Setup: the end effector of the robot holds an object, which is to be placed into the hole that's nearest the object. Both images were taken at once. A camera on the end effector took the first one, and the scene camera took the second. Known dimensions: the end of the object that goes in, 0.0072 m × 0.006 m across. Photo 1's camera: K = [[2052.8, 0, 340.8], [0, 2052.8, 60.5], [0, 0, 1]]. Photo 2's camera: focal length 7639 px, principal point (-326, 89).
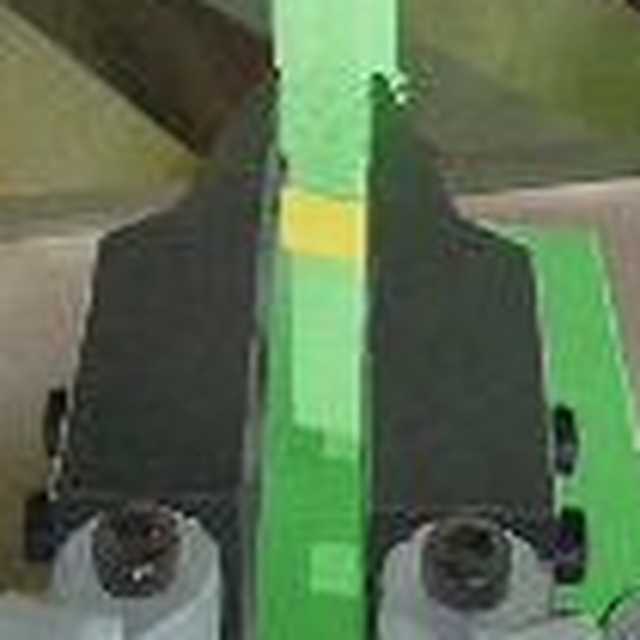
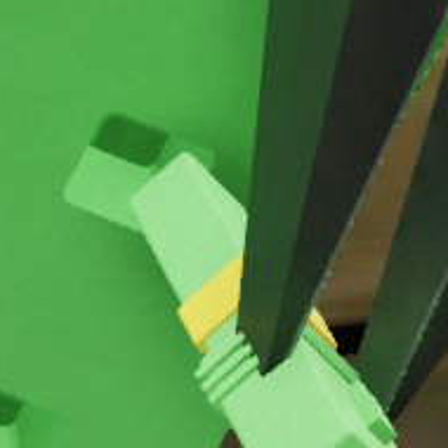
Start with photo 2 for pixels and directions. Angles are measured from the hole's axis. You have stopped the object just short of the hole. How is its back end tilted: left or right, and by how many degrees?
Right, 6°
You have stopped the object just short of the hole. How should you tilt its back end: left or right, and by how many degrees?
Left, 6°
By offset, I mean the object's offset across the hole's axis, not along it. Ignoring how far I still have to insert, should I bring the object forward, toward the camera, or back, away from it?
I should bring it forward.
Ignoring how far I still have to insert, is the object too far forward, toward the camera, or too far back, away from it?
It's too far back.
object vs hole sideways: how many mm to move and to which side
2.6 mm, left
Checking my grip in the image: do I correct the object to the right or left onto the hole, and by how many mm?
Left, 2.6 mm
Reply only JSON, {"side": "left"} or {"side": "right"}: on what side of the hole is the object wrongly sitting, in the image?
{"side": "right"}
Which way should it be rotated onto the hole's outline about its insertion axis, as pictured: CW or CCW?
CCW
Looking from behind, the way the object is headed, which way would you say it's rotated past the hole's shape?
Clockwise.
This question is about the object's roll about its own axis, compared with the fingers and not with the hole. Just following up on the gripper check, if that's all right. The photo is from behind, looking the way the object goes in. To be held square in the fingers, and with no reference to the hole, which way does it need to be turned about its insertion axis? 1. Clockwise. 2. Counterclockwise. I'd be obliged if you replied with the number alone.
2
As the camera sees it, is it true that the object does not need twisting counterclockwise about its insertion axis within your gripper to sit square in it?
No
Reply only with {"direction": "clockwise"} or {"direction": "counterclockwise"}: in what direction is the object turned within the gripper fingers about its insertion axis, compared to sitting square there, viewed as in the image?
{"direction": "clockwise"}
